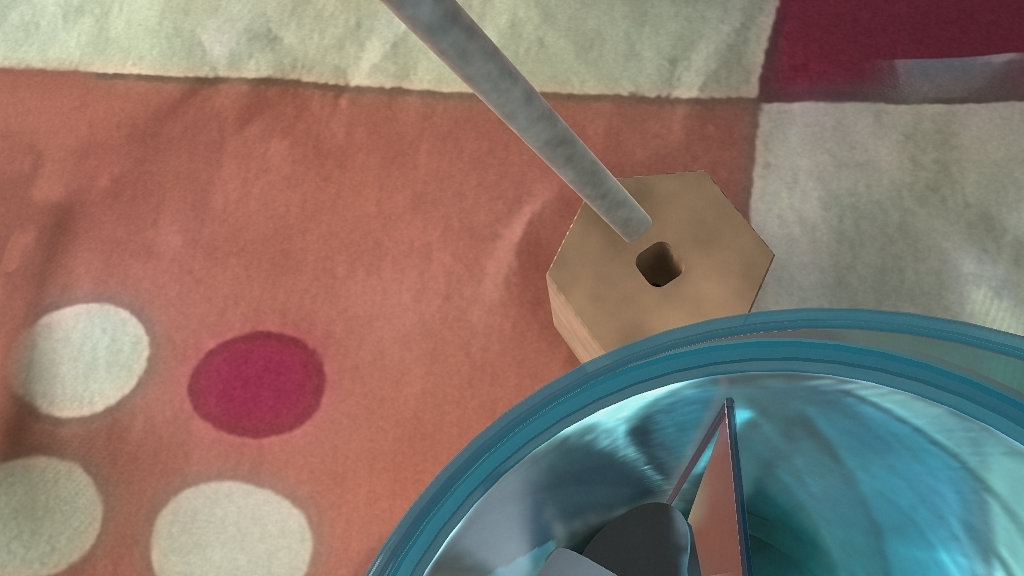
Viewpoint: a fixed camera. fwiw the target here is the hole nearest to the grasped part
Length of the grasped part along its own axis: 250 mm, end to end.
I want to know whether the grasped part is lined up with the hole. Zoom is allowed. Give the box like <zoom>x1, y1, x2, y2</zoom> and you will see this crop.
<zoom>550, 170, 720, 340</zoom>
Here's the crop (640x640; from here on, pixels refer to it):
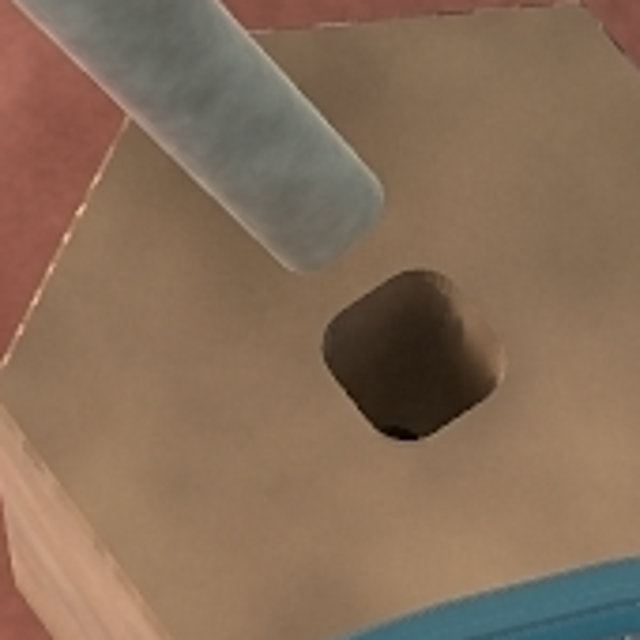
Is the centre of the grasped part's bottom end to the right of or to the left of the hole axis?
Left
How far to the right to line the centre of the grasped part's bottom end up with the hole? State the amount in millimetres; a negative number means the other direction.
6.4
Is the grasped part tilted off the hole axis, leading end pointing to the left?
No
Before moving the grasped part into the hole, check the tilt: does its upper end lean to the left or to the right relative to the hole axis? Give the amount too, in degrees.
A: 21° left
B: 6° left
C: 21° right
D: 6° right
A
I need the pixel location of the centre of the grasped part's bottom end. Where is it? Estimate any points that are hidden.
(318, 209)
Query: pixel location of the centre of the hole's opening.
(413, 354)
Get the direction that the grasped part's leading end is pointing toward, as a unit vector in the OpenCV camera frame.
[0.44, 0.29, 0.85]
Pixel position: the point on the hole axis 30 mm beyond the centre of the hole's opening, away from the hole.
(450, 158)
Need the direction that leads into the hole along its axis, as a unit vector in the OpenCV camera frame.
[0.09, 0.31, 0.95]
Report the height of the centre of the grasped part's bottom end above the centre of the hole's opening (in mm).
21.4
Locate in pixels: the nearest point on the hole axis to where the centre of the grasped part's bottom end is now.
(439, 220)
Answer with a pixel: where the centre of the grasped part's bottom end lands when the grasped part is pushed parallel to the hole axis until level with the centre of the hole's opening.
(305, 343)
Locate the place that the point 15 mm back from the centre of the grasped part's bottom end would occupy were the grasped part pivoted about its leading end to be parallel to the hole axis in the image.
(330, 96)
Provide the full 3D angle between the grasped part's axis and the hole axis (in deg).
21
